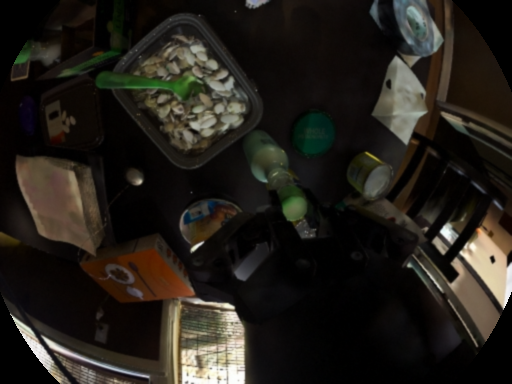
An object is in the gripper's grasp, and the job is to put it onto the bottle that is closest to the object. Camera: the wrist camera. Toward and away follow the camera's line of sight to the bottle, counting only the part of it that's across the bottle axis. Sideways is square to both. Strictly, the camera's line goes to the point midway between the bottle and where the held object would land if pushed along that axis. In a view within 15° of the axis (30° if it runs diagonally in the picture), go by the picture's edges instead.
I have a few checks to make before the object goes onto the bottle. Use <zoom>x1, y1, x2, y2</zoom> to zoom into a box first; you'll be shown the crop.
<zoom>240, 140, 340, 240</zoom>
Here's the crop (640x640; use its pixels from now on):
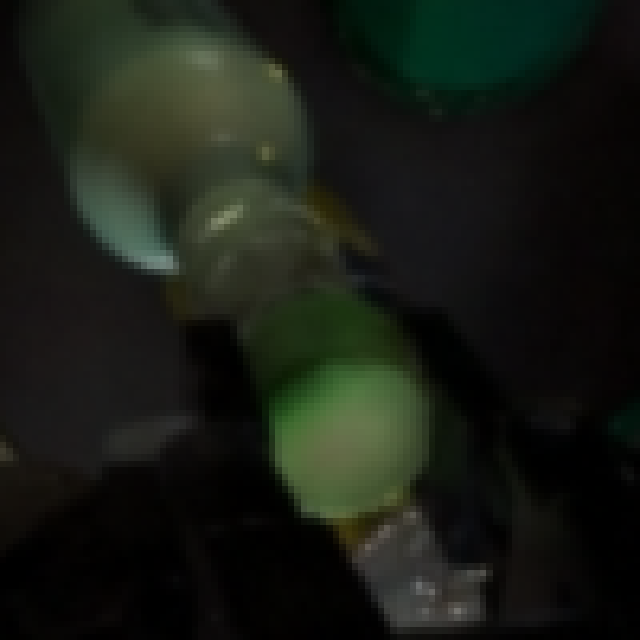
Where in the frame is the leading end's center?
x=317, y=374
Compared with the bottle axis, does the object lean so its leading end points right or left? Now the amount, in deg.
Right, 3°
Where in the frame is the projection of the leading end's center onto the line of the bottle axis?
x=319, y=371
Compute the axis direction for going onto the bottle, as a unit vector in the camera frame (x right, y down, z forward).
[-0.17, -0.51, 0.84]
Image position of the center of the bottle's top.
x=301, y=339
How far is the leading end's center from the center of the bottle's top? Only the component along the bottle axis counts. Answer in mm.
8.5 mm
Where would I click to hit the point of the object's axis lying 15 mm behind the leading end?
x=340, y=427
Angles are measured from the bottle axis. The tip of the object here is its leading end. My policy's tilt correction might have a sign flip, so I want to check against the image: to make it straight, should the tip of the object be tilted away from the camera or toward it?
The tip should be tilted toward the camera.
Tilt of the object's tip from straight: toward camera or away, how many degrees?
Away, 9°
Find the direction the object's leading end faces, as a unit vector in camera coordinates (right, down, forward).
[-0.04, -0.43, 0.90]
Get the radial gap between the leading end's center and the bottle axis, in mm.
0.5 mm
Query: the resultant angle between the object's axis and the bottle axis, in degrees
10°
